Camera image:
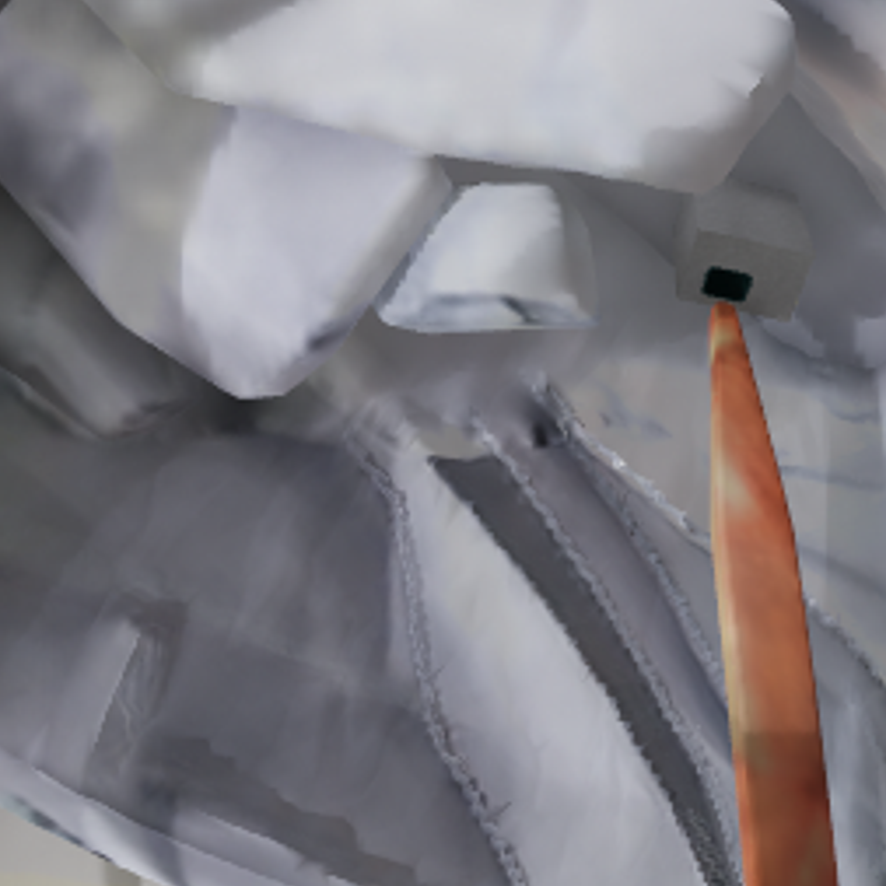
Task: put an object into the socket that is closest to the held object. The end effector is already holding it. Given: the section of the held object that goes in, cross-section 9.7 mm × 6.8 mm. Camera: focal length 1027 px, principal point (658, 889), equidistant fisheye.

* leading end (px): (721, 309)
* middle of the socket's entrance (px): (726, 284)
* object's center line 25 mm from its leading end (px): (729, 365)
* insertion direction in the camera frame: [-0.02, -0.88, 0.48]
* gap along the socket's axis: 15.0 mm
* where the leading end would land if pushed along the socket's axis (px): (718, 285)
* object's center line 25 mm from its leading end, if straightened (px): (728, 355)

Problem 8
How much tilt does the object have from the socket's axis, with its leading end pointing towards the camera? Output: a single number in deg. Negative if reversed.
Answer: 7

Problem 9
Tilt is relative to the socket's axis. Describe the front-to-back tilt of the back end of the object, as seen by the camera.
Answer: Leaning away from the camera

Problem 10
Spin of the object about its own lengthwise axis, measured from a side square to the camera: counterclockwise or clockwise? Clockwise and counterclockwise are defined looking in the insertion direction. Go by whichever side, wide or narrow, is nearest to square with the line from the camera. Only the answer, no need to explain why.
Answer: clockwise

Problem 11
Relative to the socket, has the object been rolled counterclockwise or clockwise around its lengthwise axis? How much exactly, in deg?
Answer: Can't tell exactly from this view: somewhere between 7 degrees clockwise and 21 degrees counterclockwise. I'd look again from closer, or from another side.

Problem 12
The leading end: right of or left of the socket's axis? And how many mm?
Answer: 2.4 mm left

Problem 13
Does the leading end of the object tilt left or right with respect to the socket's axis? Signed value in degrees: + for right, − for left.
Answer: 0
